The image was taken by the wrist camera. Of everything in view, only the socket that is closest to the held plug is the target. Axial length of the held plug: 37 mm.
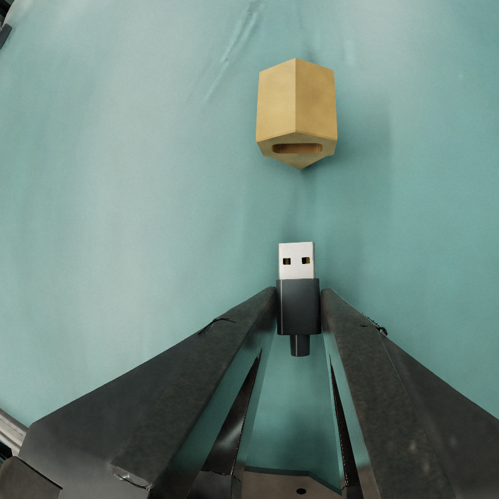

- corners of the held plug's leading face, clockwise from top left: [277, 243], [314, 241], [315, 244], [280, 246]
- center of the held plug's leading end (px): [296, 243]
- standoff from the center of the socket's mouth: 31 mm
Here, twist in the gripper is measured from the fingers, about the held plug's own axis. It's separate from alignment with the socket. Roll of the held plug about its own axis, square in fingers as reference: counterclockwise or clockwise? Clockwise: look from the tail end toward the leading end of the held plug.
counterclockwise
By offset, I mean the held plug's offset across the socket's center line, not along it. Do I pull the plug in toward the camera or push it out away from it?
Pull it in toward the camera, 6 mm.
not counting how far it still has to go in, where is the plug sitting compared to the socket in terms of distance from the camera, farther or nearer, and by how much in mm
farther, 6 mm
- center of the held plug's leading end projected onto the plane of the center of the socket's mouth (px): [296, 154]
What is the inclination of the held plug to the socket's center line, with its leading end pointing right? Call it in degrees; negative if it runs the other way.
-1
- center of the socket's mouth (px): [297, 148]
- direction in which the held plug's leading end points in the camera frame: [-0.04, -0.97, 0.24]
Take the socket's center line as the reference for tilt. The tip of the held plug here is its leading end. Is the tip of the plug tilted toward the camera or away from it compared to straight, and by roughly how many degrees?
Away from the camera, 10°
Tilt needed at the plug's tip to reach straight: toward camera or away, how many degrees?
Toward, 10°
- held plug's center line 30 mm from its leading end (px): [299, 334]
